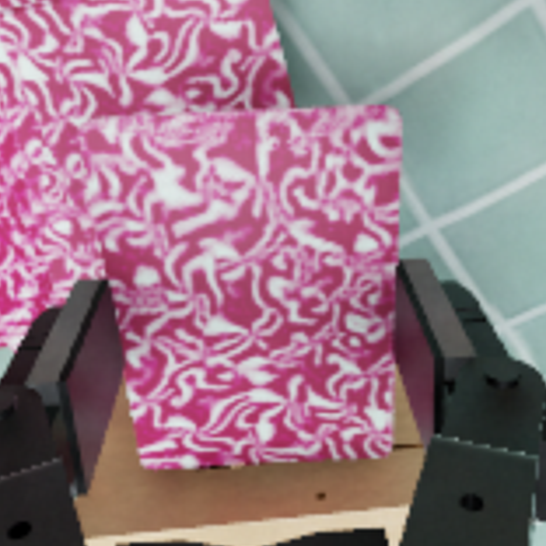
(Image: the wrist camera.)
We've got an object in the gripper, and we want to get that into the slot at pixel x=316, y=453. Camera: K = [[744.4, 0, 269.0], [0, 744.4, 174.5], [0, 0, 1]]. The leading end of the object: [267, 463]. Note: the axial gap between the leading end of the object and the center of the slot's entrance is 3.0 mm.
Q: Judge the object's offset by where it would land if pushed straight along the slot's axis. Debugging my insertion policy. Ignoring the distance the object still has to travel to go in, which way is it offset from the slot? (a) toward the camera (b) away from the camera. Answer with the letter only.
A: a
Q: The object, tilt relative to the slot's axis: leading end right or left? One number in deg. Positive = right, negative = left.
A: -4
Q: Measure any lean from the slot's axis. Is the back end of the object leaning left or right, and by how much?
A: Right, 4°
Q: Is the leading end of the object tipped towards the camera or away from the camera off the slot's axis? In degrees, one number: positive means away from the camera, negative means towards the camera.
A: 0
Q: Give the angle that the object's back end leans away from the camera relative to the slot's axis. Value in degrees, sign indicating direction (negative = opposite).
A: 0
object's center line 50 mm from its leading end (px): [251, 283]
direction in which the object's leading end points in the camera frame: [0.06, 0.88, 0.47]
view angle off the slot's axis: 41°
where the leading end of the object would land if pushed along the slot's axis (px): [268, 472]
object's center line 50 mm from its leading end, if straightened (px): [233, 287]
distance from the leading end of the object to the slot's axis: 12.0 mm
